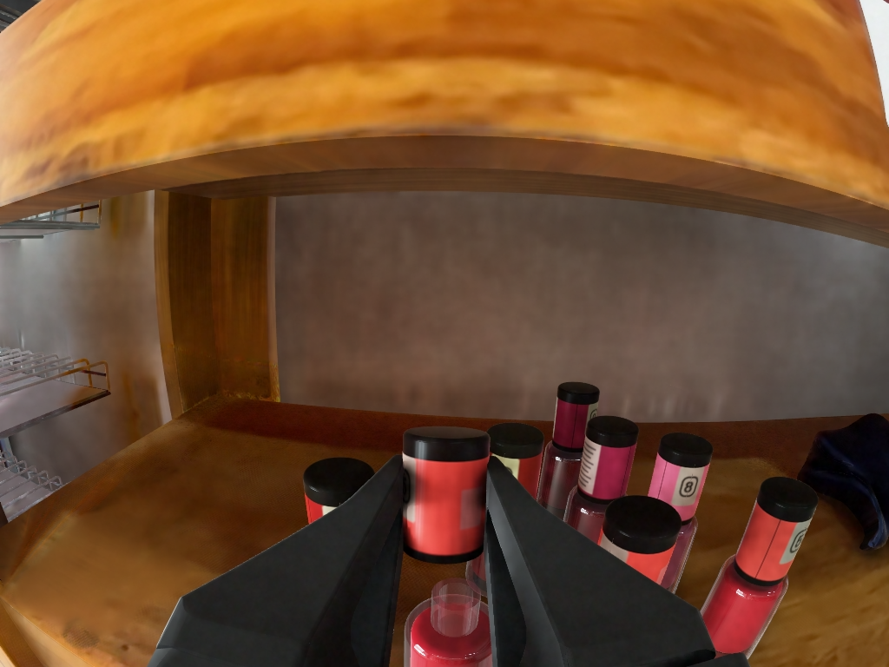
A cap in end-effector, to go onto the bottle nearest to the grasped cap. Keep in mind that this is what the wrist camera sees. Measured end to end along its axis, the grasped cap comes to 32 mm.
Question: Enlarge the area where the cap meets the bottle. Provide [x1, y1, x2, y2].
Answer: [260, 367, 560, 667]
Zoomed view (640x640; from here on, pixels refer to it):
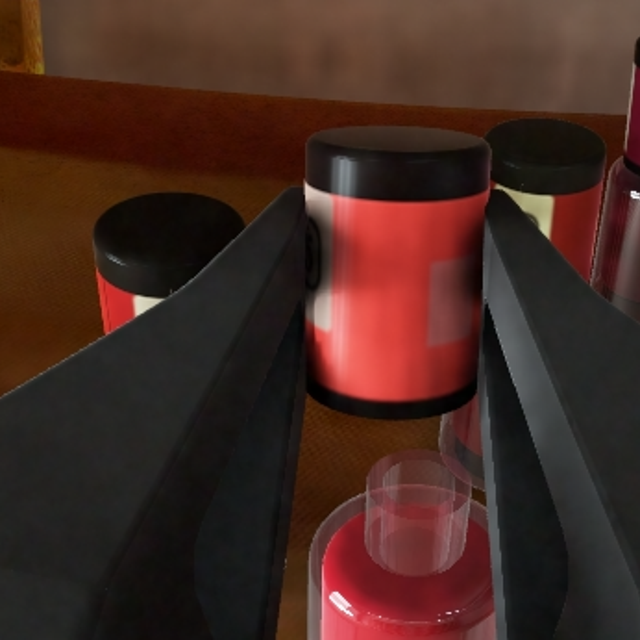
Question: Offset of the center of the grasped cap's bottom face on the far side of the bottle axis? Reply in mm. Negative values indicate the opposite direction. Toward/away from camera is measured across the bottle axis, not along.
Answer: +7.8
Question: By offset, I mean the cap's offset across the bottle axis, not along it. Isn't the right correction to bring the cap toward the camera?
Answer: Yes
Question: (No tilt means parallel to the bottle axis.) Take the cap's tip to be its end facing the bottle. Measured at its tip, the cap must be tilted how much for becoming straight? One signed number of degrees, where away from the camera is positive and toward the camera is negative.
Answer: +15°
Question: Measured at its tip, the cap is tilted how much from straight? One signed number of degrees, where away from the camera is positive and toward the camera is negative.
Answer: -15°
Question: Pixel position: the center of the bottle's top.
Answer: (419, 483)
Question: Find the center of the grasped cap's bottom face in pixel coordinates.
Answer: (390, 383)
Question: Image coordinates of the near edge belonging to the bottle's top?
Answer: (417, 520)
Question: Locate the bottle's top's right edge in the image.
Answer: (472, 484)
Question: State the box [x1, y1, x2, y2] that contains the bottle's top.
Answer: [365, 448, 472, 520]
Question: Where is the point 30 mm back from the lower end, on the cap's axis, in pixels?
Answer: (398, 152)
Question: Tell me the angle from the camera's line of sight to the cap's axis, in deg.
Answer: 66°
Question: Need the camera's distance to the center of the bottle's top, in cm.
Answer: 12.0 cm
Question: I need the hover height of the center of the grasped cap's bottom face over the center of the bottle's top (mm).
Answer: 10.2 mm
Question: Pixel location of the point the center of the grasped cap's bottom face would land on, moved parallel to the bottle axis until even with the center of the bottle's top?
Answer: (388, 441)
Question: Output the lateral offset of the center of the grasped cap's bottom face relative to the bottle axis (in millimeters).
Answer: 8.8 mm
